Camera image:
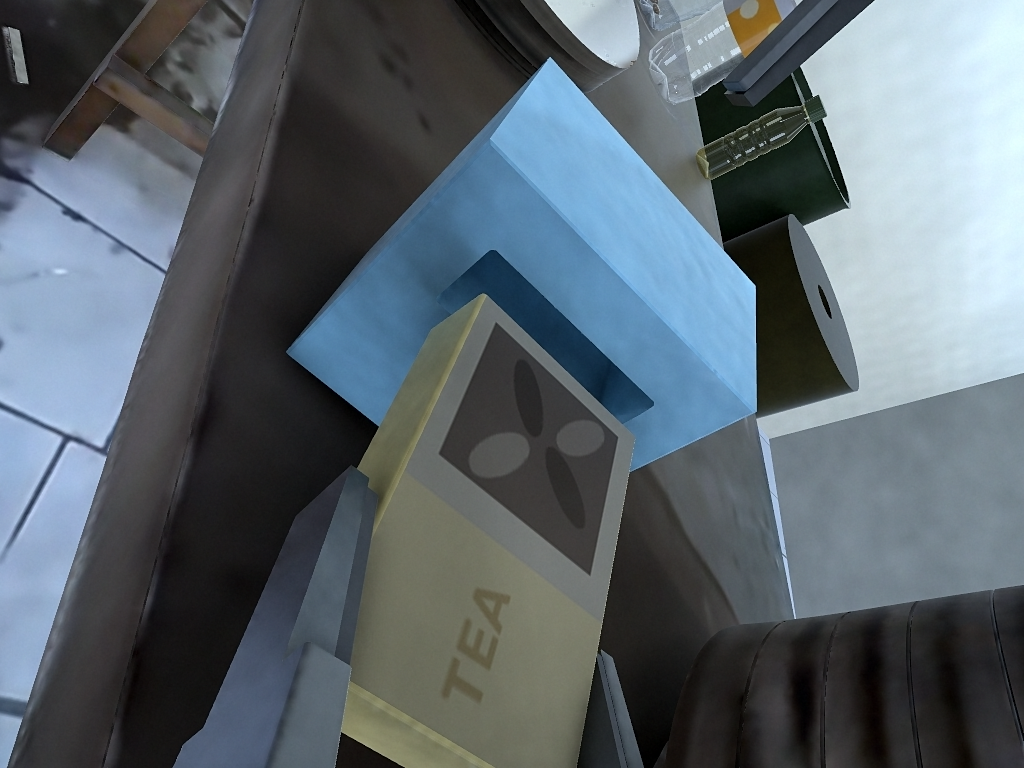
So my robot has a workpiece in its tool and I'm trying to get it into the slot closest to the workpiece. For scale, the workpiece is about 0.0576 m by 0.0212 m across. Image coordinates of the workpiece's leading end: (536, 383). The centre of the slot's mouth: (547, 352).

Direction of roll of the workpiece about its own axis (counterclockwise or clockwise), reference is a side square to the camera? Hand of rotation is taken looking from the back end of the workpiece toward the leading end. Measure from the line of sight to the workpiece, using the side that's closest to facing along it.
Clockwise
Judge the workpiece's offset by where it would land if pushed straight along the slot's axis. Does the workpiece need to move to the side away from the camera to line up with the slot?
No
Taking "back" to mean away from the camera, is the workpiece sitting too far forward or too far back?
too far back
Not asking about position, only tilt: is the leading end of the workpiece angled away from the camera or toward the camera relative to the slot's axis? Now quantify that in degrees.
Toward, 3.6°
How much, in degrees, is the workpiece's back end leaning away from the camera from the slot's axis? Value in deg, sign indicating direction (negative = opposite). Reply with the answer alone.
3.6
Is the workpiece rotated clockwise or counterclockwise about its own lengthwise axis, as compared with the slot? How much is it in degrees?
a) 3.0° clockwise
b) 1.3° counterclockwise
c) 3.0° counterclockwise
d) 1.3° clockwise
a
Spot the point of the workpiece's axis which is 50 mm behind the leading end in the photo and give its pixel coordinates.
(480, 548)
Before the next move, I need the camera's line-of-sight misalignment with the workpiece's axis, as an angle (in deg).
46.2°
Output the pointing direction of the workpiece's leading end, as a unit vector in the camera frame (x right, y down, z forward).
[0.26, -0.68, 0.68]
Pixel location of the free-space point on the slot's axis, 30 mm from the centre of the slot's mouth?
(518, 431)
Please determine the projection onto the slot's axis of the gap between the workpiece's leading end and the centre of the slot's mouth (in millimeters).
7.7 mm
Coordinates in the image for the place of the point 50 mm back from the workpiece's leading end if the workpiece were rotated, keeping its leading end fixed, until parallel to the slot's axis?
(480, 539)
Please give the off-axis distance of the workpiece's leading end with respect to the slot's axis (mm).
4.5 mm
